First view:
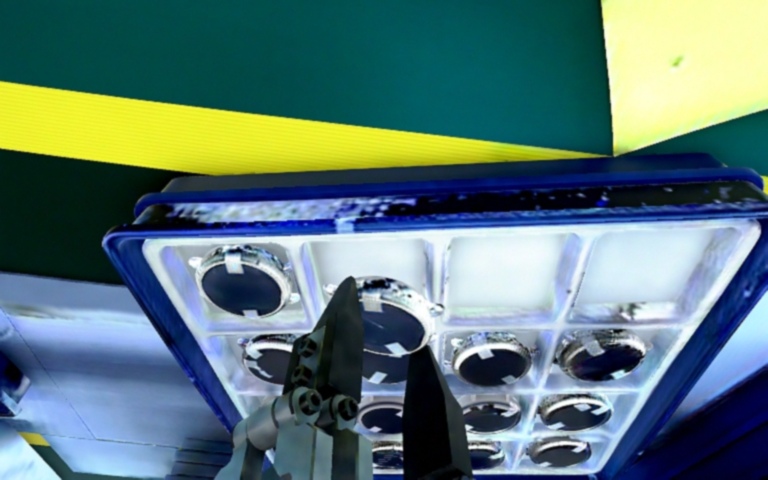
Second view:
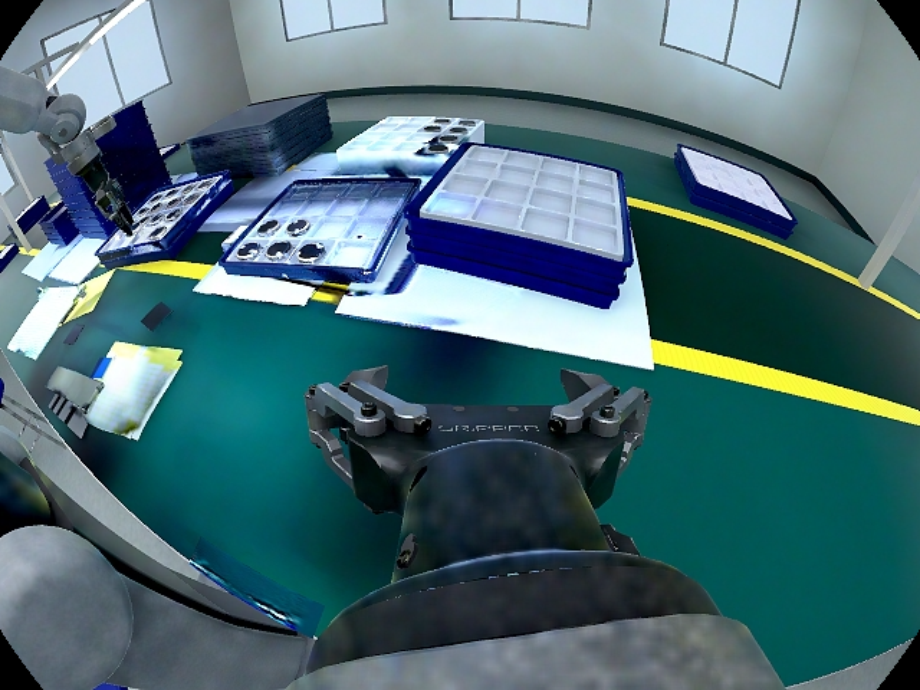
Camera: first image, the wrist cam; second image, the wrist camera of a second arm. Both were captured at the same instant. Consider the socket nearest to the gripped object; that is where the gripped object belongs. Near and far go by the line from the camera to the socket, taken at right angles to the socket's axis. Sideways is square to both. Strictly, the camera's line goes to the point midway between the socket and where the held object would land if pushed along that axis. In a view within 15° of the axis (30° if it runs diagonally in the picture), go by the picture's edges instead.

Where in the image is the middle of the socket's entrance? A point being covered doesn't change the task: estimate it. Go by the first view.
(369, 286)
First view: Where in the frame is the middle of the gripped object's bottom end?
(384, 305)
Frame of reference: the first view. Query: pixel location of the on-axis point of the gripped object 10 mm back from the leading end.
(379, 324)
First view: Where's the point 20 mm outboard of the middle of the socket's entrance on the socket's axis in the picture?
(366, 320)
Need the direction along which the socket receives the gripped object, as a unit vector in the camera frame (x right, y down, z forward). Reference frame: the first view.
[0.04, -0.66, 0.75]
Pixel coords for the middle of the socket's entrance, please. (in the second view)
(141, 236)
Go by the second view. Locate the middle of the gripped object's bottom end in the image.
(134, 232)
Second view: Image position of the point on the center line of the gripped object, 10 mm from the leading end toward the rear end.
(132, 228)
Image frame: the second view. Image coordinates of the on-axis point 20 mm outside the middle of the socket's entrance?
(137, 228)
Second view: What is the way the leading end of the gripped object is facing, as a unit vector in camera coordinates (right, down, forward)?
[-0.14, 0.66, 0.74]
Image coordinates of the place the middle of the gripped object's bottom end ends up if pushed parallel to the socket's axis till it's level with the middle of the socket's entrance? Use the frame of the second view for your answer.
(137, 238)
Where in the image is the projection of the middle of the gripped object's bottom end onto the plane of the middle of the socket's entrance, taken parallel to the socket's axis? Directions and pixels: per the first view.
(385, 276)
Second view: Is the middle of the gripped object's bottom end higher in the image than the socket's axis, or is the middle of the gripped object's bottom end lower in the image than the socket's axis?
lower
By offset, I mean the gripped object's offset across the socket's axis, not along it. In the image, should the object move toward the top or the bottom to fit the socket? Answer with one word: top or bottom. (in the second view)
top
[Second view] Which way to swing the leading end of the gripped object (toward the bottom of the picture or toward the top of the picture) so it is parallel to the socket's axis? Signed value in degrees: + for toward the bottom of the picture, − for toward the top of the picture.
-7.6
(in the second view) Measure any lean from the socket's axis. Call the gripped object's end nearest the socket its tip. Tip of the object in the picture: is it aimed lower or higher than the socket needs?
lower
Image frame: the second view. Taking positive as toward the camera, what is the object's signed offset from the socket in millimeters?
-3.0 mm
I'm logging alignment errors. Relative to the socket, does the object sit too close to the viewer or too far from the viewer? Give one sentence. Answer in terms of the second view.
It sits too far from the viewer.
